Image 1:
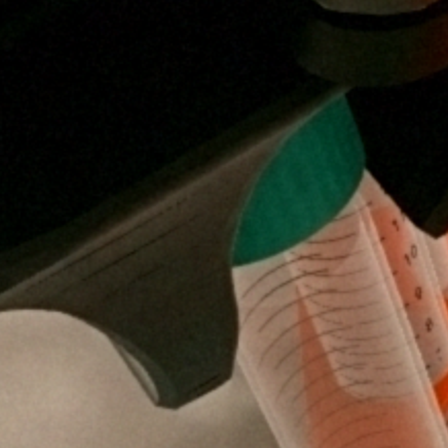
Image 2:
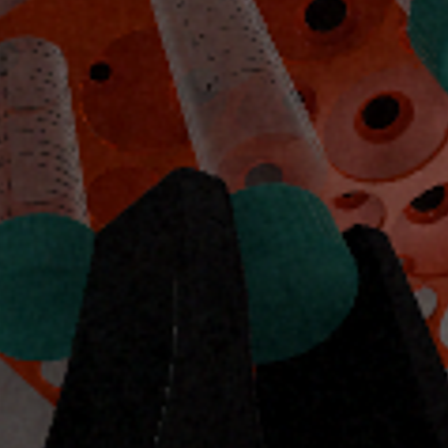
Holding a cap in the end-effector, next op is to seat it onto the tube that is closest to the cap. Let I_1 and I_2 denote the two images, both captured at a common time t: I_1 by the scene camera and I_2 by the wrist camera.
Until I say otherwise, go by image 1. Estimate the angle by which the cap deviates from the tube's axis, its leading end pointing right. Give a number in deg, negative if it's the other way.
-3
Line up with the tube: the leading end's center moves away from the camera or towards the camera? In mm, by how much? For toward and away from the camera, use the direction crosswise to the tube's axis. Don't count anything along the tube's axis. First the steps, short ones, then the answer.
Image 1: leading end at (241, 188), tube at (278, 238)
Image 2: leading end at (256, 250), tube at (268, 178)
Let g be the gap along the axis, d the offset away from image 1's camera, and s the offset to the right in image 1
s ≈ -1.2 mm
In image 1 it looks 5.3 mm out along the axis: 0.73 g + 0.69 d = 5.3
In image 2 it looks -4.7 mm across the axis (right is positive): 0.92 d + 0.4 s = -4.7
Solving: g = 11.6 mm, d = -4.6 mm
Answer: 4.6 mm away
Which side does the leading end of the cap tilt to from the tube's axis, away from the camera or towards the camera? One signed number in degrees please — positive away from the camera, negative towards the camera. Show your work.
If it were straight, the cap would be seen about 49° from end-on
It's seen about 54° from end-on
Its tail end leans 54 - 49 = 5° away from the camera, so its leading end points towards the camera
Answer: -5
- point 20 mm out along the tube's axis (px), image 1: (212, 81)
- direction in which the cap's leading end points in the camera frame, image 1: [0.42, 0.69, 0.59]
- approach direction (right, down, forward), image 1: [0.46, 0.62, 0.64]
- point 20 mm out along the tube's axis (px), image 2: (305, 278)
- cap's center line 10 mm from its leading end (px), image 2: (281, 302)
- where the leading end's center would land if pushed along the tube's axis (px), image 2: (237, 194)
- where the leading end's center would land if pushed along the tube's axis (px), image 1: (279, 275)
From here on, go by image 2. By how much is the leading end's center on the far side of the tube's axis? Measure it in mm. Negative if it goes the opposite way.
0.8
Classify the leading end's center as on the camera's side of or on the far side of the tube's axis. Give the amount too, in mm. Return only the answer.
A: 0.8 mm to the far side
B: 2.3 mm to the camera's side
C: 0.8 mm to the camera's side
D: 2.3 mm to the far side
A
